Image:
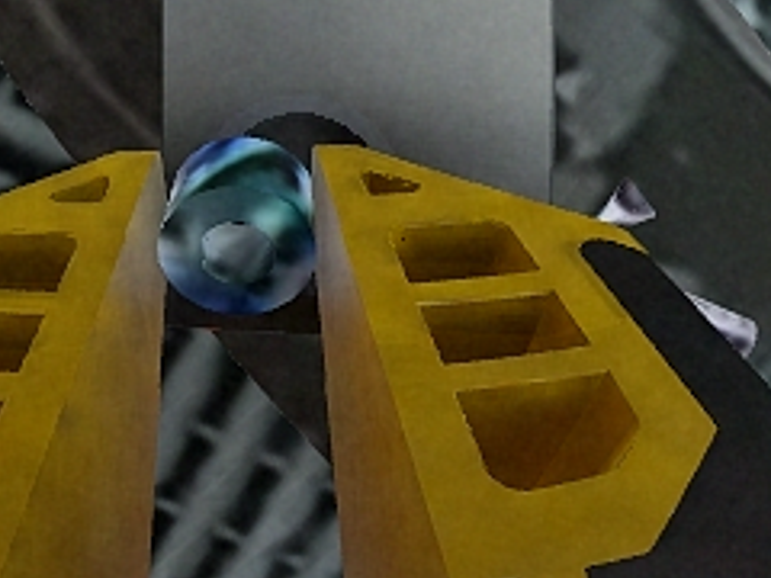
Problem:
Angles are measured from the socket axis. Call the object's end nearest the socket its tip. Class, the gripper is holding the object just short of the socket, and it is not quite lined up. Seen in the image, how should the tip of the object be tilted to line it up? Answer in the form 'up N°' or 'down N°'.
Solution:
down 19°
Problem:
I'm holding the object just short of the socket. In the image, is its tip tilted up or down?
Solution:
Up
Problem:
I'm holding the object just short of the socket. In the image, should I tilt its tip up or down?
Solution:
Down
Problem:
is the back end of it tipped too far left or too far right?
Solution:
right
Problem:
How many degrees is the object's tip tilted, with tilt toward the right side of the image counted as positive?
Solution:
-5°
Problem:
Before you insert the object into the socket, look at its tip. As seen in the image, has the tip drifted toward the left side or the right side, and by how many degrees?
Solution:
The left side, 5 degrees
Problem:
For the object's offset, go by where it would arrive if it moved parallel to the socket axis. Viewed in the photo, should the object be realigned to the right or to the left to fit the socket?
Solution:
Right
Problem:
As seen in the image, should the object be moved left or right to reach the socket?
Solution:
Right
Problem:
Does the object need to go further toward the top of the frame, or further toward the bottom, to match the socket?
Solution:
Further toward the bottom
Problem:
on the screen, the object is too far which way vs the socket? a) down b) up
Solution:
b
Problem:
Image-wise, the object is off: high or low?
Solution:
High
